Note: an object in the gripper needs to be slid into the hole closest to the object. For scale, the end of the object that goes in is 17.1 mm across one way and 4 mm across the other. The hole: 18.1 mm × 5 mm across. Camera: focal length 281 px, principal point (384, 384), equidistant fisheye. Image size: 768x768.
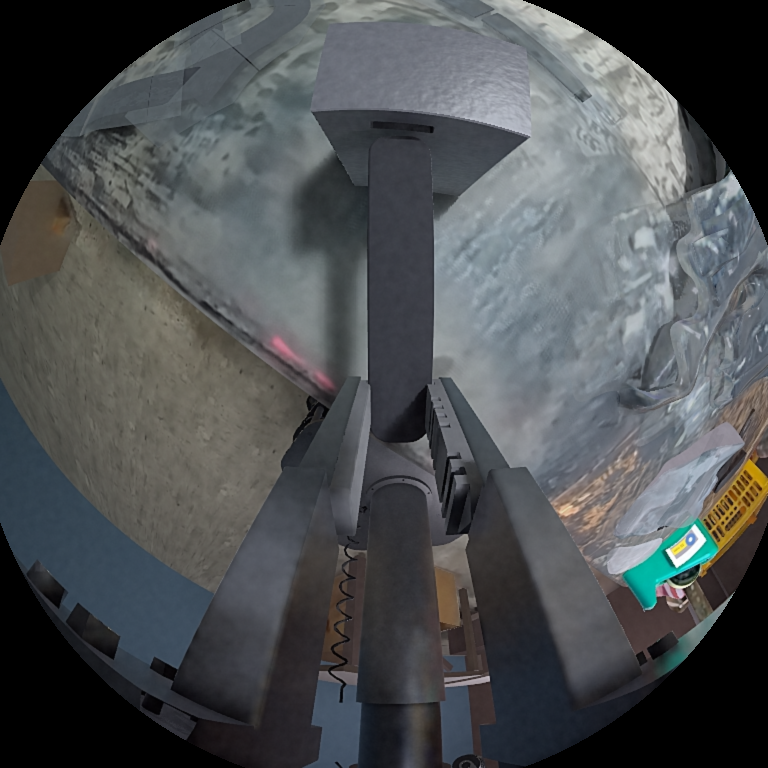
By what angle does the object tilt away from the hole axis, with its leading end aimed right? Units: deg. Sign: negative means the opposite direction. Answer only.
-5
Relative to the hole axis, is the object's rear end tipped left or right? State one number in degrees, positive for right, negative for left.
5
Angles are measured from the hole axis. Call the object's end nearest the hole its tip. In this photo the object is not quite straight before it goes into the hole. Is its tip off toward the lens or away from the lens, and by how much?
Away from the lens, 11°
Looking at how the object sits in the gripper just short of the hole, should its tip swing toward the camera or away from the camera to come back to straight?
Its tip should swing 11° toward the camera.
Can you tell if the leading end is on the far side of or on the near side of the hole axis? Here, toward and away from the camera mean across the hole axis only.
Far side
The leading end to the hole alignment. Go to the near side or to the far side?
Near side
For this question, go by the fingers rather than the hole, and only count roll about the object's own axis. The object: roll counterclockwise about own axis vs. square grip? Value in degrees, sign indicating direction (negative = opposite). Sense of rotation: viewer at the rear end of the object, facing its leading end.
-1
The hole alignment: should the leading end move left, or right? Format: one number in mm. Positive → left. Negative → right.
-0.3
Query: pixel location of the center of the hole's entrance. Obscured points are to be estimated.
(401, 126)
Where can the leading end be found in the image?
(399, 138)
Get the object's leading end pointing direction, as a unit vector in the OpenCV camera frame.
[0.00, -0.97, -0.25]
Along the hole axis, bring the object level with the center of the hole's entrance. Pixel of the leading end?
(400, 129)
